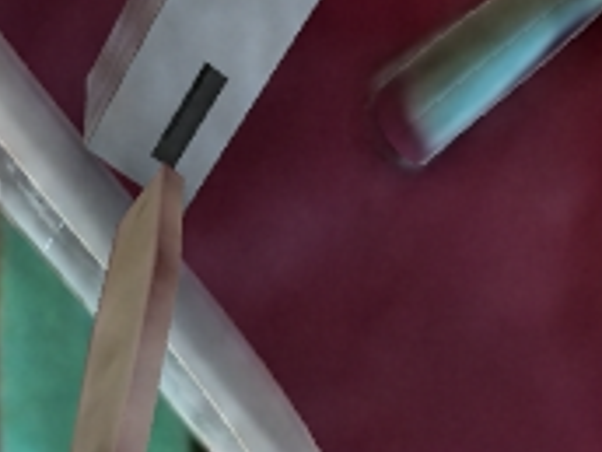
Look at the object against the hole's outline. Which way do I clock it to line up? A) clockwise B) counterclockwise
B
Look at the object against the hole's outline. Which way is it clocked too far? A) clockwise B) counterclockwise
A
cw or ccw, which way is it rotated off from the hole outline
cw
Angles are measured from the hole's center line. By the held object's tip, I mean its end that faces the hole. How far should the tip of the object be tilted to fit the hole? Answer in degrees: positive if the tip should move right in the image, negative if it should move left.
-10°
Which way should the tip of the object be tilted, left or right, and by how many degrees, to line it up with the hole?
Left, 10 degrees
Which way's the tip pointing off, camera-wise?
Toward the camera.
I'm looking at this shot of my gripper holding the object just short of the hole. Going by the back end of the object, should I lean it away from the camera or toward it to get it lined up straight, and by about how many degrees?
Toward the camera, 10°
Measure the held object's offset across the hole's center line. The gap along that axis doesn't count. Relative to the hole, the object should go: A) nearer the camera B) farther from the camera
A
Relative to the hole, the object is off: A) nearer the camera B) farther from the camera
B
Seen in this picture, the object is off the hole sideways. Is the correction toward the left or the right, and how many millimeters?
Toward the right, 8 mm
